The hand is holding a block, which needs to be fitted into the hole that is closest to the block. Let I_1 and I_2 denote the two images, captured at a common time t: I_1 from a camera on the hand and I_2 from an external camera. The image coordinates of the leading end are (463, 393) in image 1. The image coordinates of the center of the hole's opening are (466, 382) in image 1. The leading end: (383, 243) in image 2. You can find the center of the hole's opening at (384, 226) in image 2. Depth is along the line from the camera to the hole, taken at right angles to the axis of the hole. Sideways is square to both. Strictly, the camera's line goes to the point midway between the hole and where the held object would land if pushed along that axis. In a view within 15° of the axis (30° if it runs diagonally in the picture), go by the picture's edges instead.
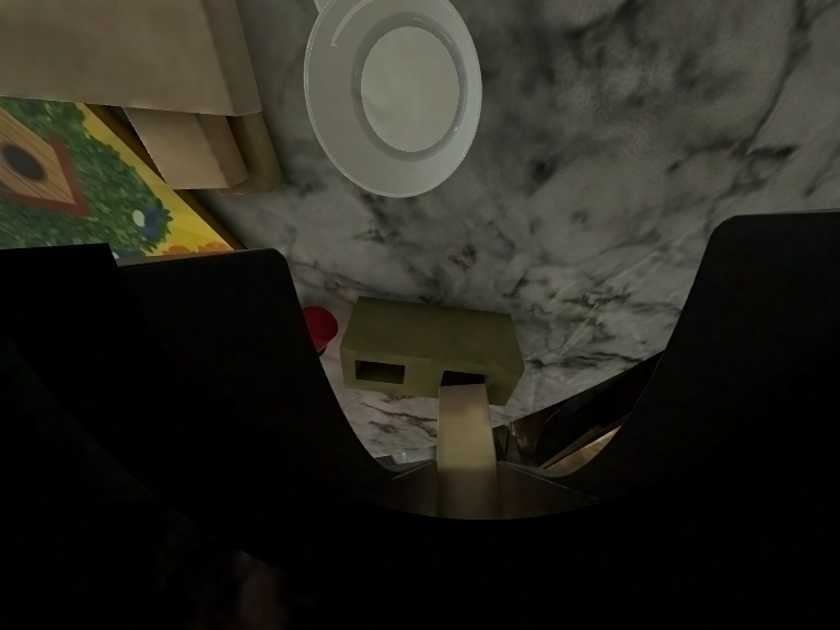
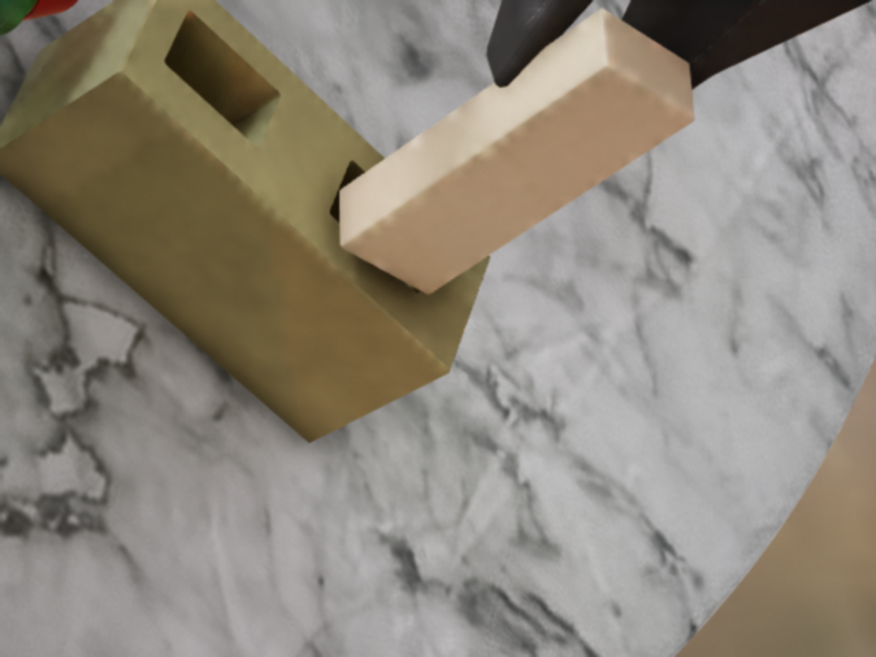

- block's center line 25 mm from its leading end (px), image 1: (465, 434)
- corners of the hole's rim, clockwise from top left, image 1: (444, 370), (494, 376), (486, 394), (439, 388)
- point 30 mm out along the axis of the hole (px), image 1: (469, 436)
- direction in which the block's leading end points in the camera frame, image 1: [0.08, -0.56, 0.82]
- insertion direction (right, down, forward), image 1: [0.07, -0.65, 0.76]
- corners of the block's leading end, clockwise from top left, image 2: (337, 189), (426, 239), (428, 296), (338, 248)
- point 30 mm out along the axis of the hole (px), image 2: (485, 170)
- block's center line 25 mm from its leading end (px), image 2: (468, 186)
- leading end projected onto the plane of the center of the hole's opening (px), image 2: (374, 248)
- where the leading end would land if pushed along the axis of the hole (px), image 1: (463, 389)
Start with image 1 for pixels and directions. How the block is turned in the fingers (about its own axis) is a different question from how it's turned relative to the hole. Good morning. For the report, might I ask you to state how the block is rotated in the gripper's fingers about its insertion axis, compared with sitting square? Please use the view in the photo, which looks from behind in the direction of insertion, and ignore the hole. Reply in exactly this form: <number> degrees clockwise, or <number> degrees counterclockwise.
5 degrees counterclockwise
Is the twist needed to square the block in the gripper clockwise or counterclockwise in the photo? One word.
clockwise
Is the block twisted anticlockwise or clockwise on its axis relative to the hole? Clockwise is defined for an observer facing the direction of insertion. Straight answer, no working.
anticlockwise
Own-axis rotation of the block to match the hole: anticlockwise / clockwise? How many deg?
17 degrees clockwise
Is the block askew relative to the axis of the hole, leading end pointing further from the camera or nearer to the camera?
further
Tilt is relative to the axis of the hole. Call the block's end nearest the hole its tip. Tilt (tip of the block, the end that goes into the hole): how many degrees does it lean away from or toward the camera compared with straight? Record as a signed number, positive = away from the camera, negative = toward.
6°
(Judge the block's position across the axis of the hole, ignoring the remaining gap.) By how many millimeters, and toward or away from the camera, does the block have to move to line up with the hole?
6.4 mm toward the camera.
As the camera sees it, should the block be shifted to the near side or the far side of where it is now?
the near side
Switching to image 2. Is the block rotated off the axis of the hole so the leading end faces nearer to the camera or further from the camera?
nearer
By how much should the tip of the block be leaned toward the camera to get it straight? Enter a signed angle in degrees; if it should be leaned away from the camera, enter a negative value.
-5°
